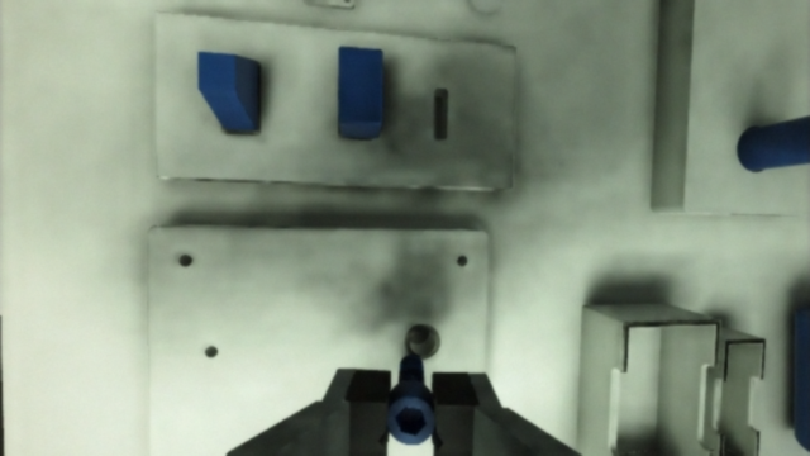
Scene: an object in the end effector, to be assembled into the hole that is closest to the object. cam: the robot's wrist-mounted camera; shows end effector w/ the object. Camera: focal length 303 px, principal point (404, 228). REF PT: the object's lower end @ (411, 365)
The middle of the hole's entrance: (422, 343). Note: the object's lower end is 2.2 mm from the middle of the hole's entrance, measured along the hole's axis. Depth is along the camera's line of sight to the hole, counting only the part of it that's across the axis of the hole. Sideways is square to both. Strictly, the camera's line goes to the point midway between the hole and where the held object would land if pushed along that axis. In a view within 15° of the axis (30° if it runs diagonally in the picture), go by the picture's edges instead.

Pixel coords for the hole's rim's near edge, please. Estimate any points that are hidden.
(418, 331)
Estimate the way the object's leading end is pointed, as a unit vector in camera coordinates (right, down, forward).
[0.04, -0.04, 1.00]
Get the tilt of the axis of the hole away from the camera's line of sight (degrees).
25
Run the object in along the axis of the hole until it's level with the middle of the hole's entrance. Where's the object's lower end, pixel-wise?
(410, 362)
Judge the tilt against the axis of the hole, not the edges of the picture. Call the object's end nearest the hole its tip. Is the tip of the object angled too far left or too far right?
Too far right
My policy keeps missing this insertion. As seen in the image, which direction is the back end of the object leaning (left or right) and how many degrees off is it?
Left, 9 degrees
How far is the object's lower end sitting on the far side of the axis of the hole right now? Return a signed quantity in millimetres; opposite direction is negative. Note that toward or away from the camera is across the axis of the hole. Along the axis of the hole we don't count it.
4.7
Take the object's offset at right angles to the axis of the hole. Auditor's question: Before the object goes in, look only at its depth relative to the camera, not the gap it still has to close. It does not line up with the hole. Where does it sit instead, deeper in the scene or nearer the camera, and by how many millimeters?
Deeper in the scene, 4.7 mm
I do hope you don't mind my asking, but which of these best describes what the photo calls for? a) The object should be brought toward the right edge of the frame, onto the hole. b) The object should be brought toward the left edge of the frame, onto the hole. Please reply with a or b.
a
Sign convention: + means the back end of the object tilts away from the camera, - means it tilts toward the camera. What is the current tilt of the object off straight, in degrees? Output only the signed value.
-3
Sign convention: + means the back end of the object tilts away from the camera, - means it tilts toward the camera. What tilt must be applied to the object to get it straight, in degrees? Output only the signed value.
+3
